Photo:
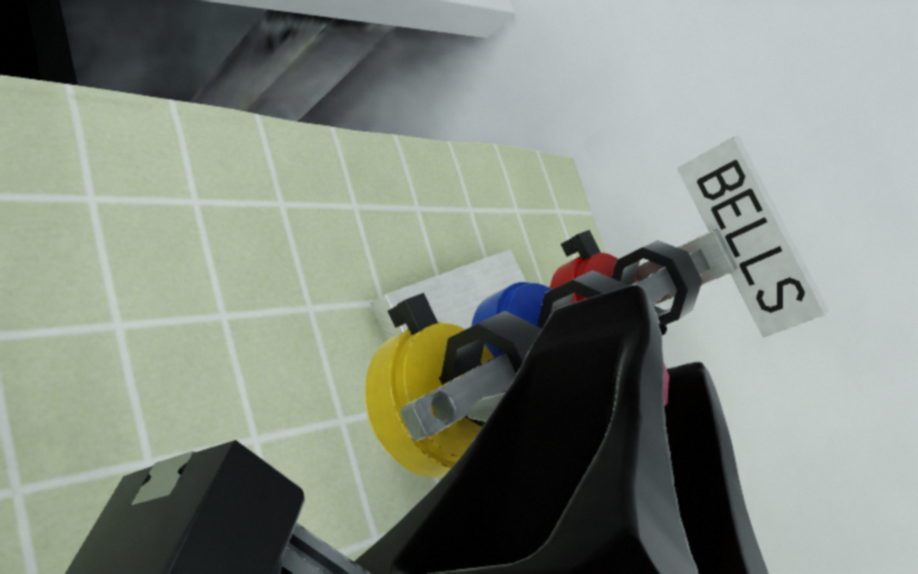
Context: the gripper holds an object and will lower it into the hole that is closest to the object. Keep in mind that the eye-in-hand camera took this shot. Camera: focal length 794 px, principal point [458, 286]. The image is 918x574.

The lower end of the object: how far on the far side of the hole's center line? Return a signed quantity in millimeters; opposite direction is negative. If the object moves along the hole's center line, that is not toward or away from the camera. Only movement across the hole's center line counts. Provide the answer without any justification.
-2.0
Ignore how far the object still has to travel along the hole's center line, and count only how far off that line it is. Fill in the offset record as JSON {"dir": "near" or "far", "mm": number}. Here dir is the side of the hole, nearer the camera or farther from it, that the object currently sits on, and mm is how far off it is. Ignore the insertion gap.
{"dir": "near", "mm": 2.0}
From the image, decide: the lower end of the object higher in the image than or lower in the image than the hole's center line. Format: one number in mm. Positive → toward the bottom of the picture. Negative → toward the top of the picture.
+3.5
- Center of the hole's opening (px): [443, 407]
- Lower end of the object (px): [468, 413]
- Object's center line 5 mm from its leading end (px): [484, 409]
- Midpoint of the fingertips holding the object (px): [635, 342]
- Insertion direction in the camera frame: [-0.66, 0.37, 0.65]
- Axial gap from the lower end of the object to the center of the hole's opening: 9.1 mm
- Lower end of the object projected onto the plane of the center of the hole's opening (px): [442, 423]
